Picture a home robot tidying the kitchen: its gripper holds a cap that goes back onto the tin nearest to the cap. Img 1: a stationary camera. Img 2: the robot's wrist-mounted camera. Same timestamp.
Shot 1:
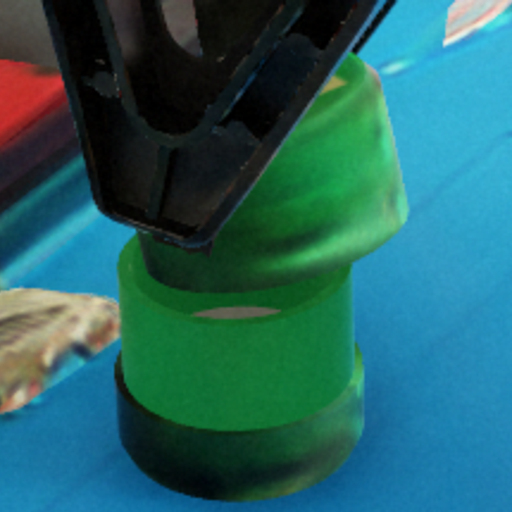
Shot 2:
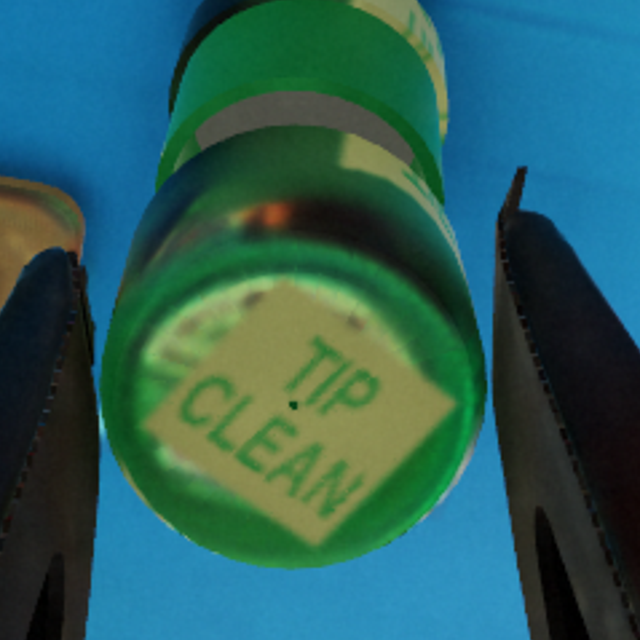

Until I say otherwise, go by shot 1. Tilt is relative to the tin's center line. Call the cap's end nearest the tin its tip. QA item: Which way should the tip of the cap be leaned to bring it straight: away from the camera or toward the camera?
The tip should be leaned 8.9° away from the camera.
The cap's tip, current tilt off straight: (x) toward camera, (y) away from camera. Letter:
x
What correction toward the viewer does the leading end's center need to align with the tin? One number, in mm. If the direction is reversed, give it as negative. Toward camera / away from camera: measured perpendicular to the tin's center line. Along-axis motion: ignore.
-2.2
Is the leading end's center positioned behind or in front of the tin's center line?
in front
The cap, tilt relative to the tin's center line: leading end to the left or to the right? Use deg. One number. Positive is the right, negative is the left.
10.3
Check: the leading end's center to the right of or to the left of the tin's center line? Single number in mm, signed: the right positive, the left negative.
4.7
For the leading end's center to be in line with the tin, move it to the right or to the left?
left
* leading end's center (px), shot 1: (276, 234)
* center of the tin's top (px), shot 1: (234, 262)
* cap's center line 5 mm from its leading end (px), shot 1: (266, 192)
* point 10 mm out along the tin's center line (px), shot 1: (231, 184)
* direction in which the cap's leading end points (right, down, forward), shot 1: [0.22, 0.88, 0.43]
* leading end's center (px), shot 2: (293, 287)
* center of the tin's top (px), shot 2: (298, 202)
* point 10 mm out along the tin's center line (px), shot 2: (291, 280)
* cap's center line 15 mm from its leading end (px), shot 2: (293, 388)
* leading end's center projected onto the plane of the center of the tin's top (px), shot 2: (297, 249)
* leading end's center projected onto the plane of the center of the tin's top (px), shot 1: (277, 271)
